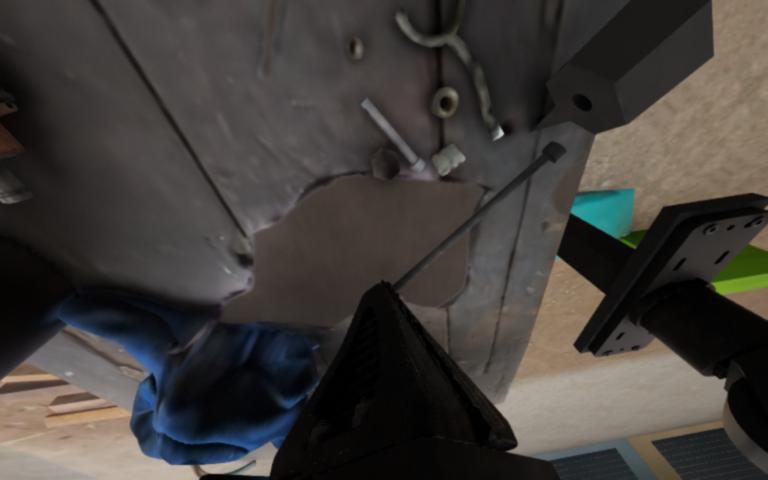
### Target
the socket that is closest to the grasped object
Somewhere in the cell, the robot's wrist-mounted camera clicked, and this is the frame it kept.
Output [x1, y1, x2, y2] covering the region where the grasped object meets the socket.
[470, 60, 650, 240]
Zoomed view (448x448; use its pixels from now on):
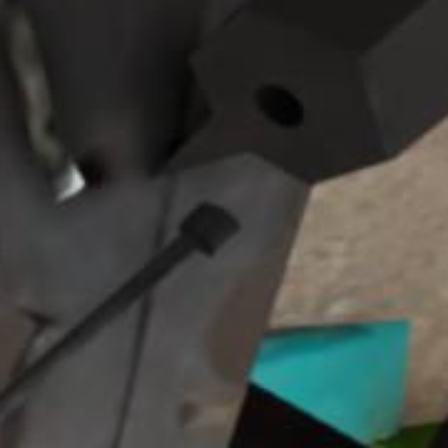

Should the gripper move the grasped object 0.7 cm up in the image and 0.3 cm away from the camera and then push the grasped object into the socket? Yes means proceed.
Yes. It's already straight, so go ahead.

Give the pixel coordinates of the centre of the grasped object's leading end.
(220, 216)

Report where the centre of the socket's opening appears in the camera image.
(278, 106)

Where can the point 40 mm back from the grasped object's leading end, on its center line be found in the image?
(19, 394)

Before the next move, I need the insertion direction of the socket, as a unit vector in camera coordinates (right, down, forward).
[0.67, -0.65, -0.34]

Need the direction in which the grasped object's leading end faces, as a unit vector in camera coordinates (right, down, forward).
[0.67, -0.68, -0.32]

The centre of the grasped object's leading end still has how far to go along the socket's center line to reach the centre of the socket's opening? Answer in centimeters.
1.6 cm

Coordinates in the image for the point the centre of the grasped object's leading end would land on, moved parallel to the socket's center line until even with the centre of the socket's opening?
(324, 127)

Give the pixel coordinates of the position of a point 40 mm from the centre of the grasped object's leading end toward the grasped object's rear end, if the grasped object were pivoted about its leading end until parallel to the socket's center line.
(15, 390)
